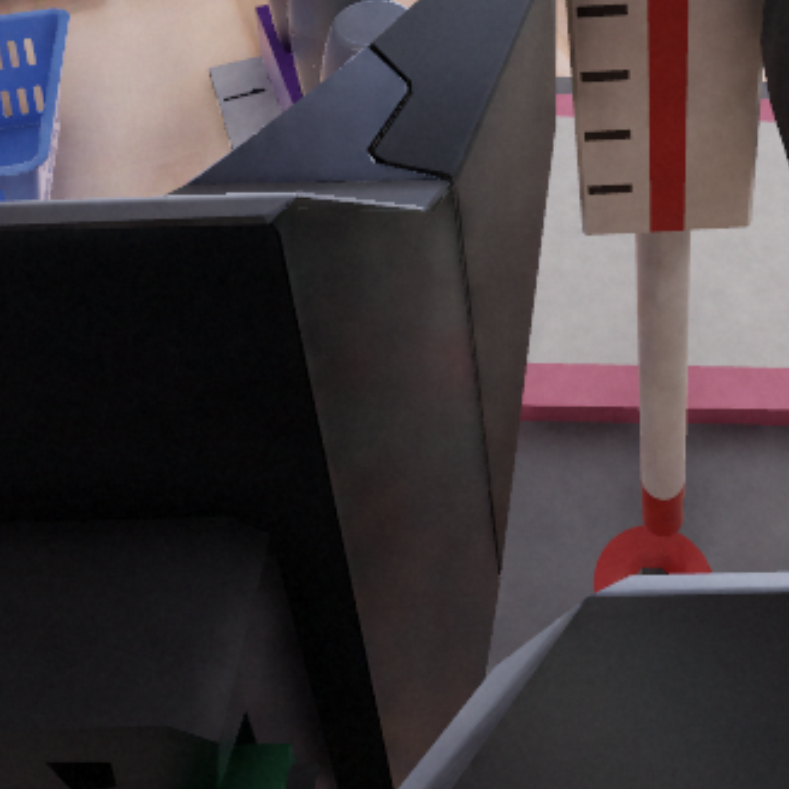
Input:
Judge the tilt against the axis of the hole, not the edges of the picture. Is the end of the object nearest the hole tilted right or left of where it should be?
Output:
right

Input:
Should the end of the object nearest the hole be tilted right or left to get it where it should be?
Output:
left

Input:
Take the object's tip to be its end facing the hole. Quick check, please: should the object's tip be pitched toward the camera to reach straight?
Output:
Yes

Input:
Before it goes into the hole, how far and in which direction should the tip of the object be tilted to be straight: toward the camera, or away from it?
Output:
9° toward the camera

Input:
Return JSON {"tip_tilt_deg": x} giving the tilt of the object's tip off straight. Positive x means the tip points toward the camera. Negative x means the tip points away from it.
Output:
{"tip_tilt_deg": -9}
